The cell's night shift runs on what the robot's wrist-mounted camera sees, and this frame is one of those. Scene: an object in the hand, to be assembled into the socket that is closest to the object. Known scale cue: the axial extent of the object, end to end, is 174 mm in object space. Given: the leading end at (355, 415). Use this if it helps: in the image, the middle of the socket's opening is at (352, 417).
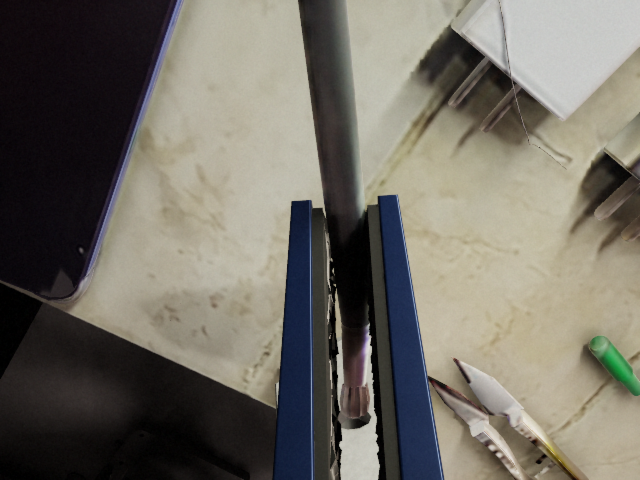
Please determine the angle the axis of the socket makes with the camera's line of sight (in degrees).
18 degrees
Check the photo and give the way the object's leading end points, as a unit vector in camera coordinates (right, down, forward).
[0.07, 0.70, 0.71]
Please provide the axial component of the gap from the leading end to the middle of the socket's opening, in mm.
20 mm
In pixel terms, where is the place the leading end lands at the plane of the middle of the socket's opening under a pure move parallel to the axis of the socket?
(357, 435)
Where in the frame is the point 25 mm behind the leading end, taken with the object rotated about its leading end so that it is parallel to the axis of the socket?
(351, 382)
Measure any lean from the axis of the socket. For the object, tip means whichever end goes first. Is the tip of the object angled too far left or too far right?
Too far left
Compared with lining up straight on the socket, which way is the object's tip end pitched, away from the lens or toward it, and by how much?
Toward the lens, 10°
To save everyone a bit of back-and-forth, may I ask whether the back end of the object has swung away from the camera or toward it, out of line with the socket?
Away
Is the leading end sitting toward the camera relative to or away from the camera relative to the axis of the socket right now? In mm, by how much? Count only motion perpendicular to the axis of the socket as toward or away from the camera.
Toward, 6 mm
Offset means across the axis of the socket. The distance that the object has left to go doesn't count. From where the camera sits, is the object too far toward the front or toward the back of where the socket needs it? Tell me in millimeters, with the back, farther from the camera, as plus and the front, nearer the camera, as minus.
-6 mm
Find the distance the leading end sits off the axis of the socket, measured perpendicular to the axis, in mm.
6 mm
